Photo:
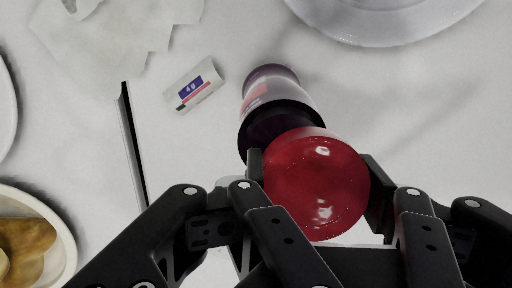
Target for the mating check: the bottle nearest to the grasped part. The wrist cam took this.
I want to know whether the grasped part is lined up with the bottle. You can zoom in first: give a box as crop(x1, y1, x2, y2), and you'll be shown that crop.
crop(180, 90, 360, 270)
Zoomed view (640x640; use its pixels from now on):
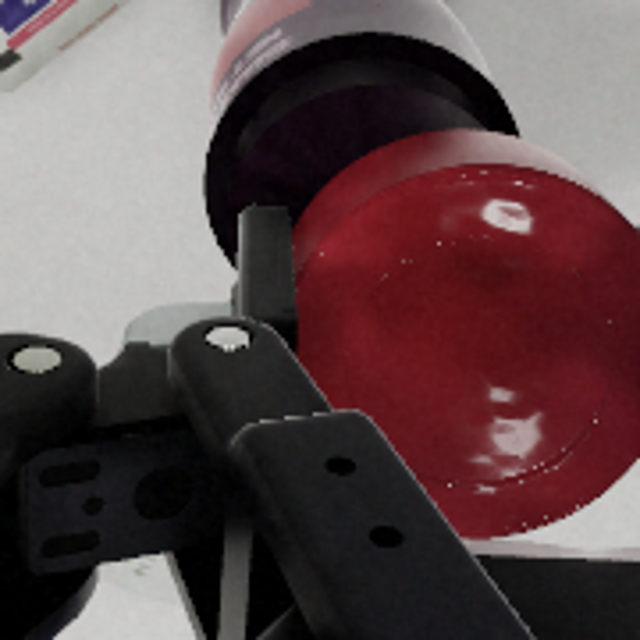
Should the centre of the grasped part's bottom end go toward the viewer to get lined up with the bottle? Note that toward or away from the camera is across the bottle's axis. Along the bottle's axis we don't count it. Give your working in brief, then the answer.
Leading end at (454, 305), bottle at (371, 220)
Gap along the axis ≈ 14.1 mm
Pushed straight on, it lands at (438, 256)
Its miss has a component of 52.1 px away from the viewer
Scale that way ≈ 5.99 px/mm
Offset = 52.1 / 5.99 = 8.7 mm
Answer: Yes
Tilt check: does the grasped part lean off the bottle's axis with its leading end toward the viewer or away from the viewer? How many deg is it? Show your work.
Leading end at (454, 305)
20 mm back along its center line: (478, 362)
If it were straight, that would be at (480, 390)
The difference has a component of 25.3 px toward the viewer
At about 6.79 px/mm, that's 25.3 / 6.79 = 3.7 mm
Its back end leans asin(3.7 / 20) = 11° that way, so its leading end points away from the viewer
Answer: 11° away
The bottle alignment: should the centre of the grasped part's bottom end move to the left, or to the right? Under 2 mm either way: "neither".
Left
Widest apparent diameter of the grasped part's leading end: 363 px
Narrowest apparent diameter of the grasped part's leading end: 337 px
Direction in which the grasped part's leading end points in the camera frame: [0.00, -0.25, 0.97]
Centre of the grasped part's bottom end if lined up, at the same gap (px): (382, 267)
